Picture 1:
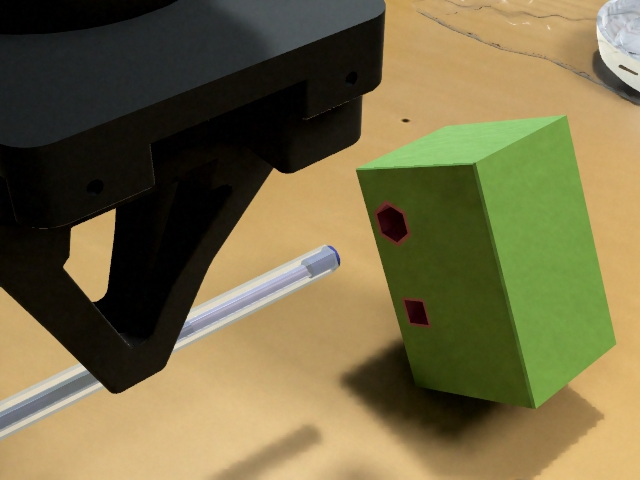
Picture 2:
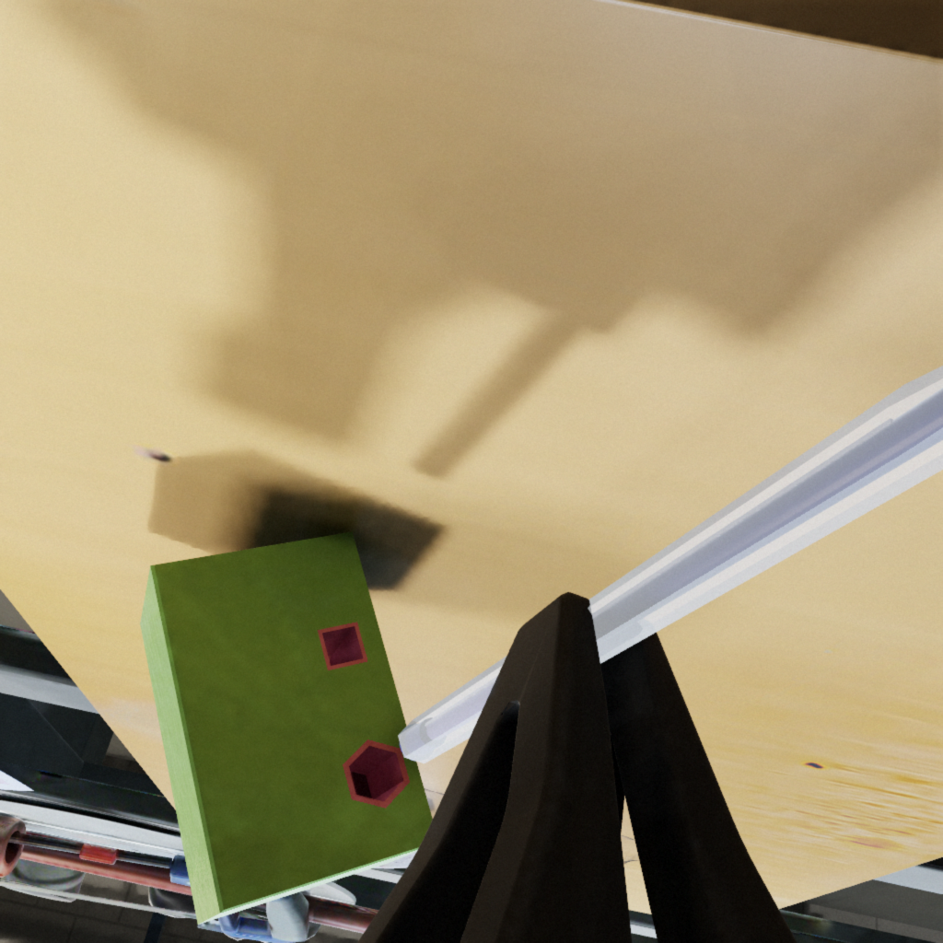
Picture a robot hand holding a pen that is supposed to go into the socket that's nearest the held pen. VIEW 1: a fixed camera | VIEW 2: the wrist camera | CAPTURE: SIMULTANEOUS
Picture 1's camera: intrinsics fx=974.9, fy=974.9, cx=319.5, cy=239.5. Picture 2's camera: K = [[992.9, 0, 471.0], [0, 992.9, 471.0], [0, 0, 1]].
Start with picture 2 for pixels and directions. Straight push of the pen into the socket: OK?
Not yet. Tilt the pen's rear end 4° left, pivoting on its leading end. Shift the pen 0.0019 m left and 0.0013 m toward the bottom of the picture. Then slide it straight in.
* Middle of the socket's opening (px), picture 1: [392, 223]
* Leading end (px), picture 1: [332, 254]
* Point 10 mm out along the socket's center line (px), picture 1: [367, 236]
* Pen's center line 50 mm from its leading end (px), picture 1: [175, 332]
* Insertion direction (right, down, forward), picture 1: [0.72, -0.37, 0.59]
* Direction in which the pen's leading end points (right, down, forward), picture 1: [0.77, -0.37, 0.52]
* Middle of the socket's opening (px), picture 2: [376, 773]
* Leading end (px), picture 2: [415, 745]
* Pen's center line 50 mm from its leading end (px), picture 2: [537, 669]
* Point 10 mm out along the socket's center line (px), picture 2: [389, 764]
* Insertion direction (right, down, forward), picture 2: [-0.33, 0.44, 0.84]
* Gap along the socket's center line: 0.0215 m
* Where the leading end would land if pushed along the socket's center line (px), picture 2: [385, 767]
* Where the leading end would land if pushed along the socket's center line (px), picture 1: [387, 225]
